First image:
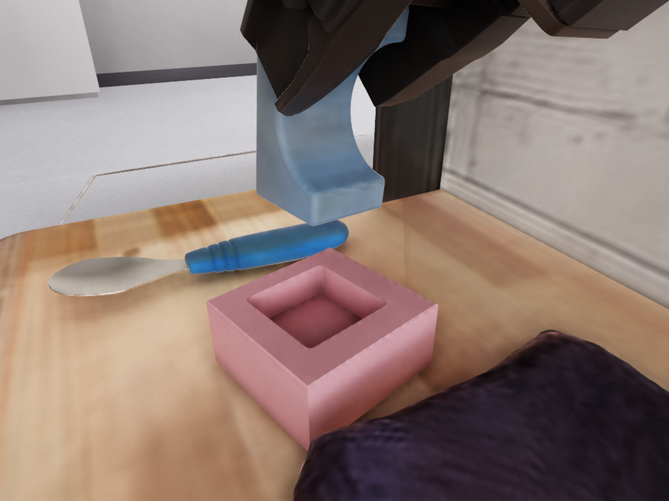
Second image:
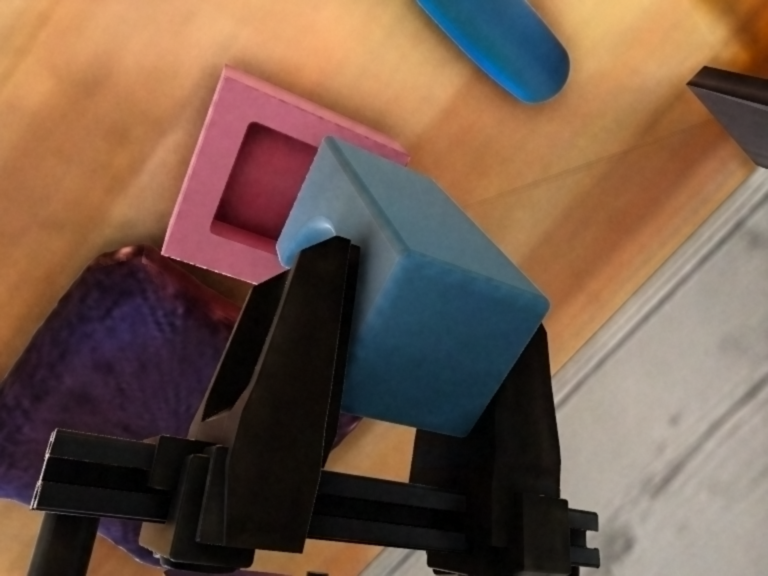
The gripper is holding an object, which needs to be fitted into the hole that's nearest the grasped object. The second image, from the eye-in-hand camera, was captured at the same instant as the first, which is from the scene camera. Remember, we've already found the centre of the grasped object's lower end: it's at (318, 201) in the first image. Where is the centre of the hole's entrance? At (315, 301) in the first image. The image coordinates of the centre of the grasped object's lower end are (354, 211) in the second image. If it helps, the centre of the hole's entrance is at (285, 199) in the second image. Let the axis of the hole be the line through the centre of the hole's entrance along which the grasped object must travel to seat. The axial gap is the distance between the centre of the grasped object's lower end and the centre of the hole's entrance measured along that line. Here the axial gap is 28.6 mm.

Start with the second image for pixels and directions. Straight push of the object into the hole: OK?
No. Tilt the object's tail end 5 deg closer to the camera, pivoting on its leading end. Shift the object 1.5 cm left. Then push it straight in.
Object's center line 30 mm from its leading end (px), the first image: (325, 107)
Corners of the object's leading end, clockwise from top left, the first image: (254, 195), (323, 180), (383, 208), (312, 229)
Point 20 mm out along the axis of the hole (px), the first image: (314, 247)
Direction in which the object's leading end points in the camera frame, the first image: [-0.08, 0.88, 0.46]
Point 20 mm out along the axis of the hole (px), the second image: (291, 223)
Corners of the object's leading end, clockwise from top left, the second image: (324, 131), (433, 177), (379, 280), (273, 246)
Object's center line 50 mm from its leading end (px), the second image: (419, 323)
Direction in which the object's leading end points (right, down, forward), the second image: [-0.27, -0.49, 0.83]
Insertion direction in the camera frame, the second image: [-0.21, -0.43, 0.88]
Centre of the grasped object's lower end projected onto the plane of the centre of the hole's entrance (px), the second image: (336, 179)
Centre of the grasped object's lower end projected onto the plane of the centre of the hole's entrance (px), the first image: (320, 276)
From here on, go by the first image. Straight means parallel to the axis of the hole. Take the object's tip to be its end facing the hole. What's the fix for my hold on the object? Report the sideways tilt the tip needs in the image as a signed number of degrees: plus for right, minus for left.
5°
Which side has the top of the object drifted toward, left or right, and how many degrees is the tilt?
Right, 5°
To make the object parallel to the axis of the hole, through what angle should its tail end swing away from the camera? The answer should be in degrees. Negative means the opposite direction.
-1
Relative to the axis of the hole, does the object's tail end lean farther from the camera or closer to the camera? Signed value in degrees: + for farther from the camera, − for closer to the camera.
1
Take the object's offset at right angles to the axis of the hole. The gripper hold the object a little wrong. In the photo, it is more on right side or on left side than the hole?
Right side
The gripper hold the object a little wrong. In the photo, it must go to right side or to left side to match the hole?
Left side
